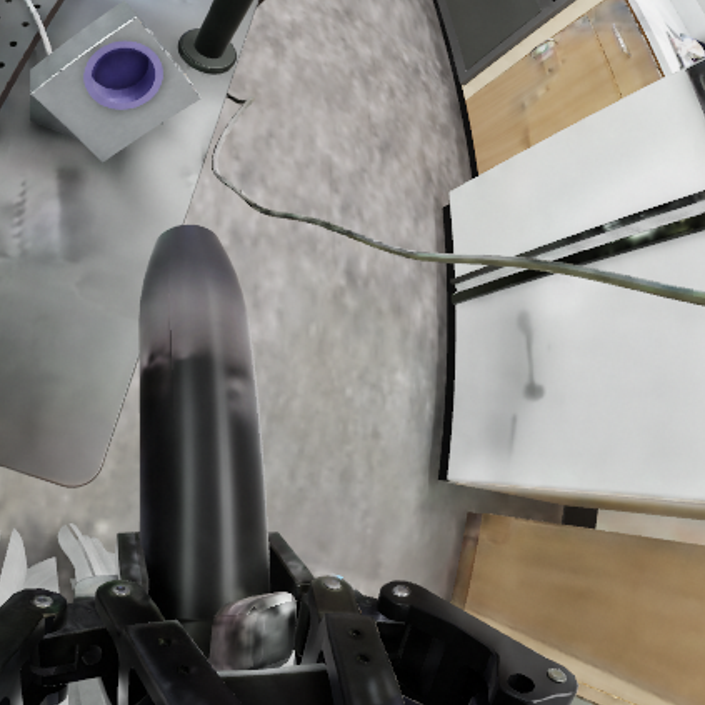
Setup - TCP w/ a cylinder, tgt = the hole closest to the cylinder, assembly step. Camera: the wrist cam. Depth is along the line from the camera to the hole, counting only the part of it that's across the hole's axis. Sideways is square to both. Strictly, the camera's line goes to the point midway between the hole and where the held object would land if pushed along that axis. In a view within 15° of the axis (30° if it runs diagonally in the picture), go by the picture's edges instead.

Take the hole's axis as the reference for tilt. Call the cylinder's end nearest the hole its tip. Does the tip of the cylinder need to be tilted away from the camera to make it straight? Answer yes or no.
yes

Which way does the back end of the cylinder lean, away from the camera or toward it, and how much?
Away from the camera, 8 degrees.

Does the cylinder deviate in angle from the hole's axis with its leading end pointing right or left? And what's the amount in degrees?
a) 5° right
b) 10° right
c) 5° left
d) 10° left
b

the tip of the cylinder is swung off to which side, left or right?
right

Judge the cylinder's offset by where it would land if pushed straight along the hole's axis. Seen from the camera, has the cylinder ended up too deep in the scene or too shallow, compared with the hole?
Too deep

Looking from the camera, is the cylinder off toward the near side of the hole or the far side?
Far side

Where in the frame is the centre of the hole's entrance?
(123, 76)

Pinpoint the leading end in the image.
(187, 243)

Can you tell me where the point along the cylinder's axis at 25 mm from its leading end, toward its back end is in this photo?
(191, 294)

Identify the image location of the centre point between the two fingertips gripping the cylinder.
(195, 559)

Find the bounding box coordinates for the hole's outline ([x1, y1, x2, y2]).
[91, 47, 155, 103]

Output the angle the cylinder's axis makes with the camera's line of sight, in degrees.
50°

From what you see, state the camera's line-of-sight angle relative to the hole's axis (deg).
22°

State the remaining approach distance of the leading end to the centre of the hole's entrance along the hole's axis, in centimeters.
Hard to tell at this size: about 14.10 to 17.60 cm. A closer look would help.

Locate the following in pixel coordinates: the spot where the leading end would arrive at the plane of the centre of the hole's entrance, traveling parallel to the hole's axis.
(130, 93)

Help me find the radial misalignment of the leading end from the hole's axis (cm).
1.27 cm
